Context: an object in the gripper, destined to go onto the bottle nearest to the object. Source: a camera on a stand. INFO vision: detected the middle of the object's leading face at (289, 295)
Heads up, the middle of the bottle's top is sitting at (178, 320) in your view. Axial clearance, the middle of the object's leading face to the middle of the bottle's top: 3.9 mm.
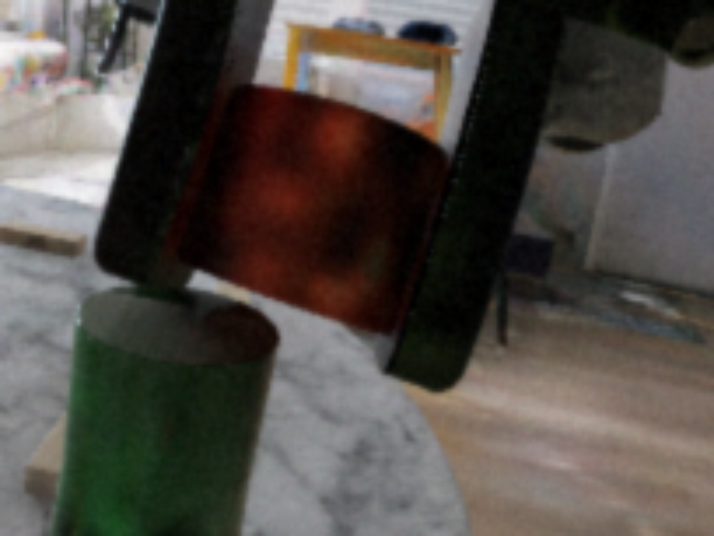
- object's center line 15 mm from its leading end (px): (334, 154)
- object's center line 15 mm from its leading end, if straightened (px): (311, 149)
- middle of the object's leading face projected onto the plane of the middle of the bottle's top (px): (282, 330)

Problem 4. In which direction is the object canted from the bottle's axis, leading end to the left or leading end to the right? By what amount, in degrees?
left, 10°

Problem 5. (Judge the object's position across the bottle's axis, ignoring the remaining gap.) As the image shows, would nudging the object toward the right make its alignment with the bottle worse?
Yes

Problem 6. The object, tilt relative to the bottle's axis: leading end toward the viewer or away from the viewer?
toward

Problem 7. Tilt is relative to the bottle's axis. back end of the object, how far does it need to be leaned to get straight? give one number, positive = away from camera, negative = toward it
-15°
